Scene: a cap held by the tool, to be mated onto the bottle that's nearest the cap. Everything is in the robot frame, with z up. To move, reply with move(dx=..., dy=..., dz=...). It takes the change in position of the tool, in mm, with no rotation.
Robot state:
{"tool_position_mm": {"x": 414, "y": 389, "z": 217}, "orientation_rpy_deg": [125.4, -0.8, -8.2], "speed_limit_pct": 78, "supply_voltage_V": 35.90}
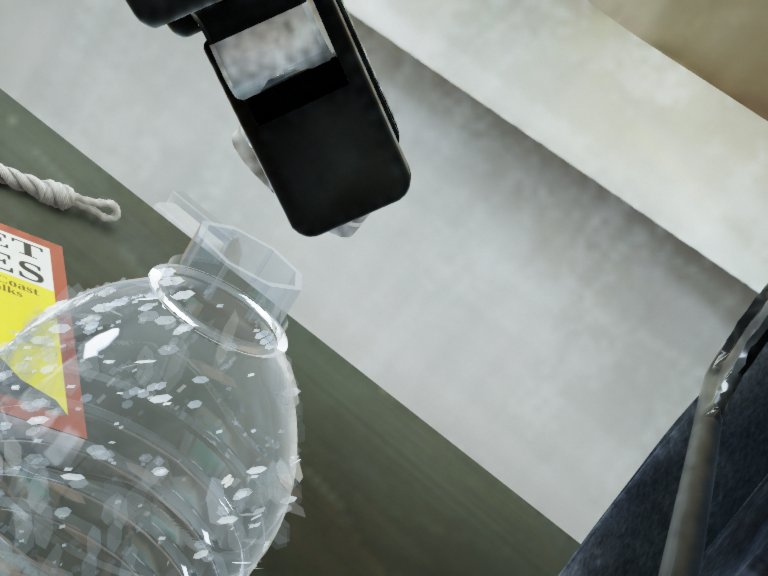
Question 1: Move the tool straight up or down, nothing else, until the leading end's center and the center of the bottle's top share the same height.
move(dx=0, dy=0, dz=-16)
